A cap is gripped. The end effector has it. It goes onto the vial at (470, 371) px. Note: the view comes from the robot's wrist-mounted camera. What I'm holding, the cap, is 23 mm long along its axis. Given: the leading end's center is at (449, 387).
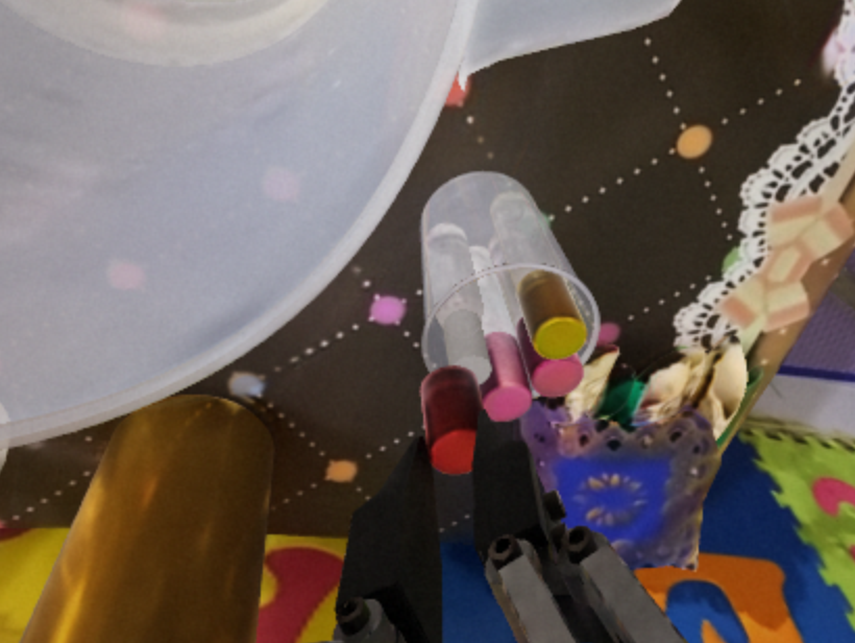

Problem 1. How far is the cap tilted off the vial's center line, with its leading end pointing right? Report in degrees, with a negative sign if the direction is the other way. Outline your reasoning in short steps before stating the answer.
Leading end at (449, 387)
20 mm back along its center line: (459, 444)
If it were straight, that would be at (458, 444)
The difference has a component of 1.1 px right
At about 3.83 px/mm, that's 1.1 / 3.83 = 0.3 mm
Its tail end leans asin(0.3 / 20) = 1° that way, so its leading end points left
=> -1

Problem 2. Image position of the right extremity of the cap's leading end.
(477, 380)

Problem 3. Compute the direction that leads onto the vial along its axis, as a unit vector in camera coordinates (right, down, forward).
[-0.16, -0.47, 0.87]

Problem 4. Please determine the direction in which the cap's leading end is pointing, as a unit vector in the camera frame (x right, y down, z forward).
[-0.17, -0.46, 0.87]

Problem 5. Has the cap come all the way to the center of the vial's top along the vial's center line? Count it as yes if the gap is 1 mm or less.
No

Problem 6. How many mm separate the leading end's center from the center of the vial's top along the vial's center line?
6.4 mm

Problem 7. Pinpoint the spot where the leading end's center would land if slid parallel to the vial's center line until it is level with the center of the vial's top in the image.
(446, 370)
